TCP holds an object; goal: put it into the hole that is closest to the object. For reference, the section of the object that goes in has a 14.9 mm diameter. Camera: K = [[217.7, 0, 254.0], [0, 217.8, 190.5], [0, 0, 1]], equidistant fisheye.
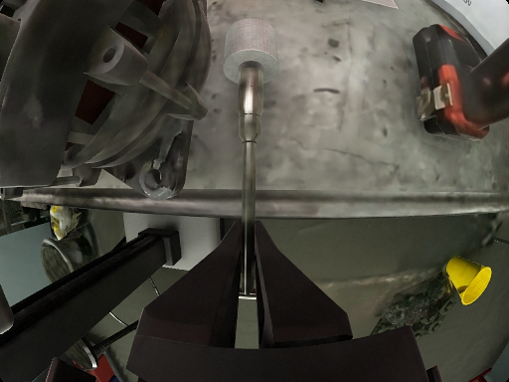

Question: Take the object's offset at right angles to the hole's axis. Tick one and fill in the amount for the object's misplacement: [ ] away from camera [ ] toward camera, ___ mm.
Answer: Away from camera, 2.0 mm

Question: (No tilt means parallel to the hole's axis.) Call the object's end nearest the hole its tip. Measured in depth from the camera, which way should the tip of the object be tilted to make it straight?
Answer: Away from the camera
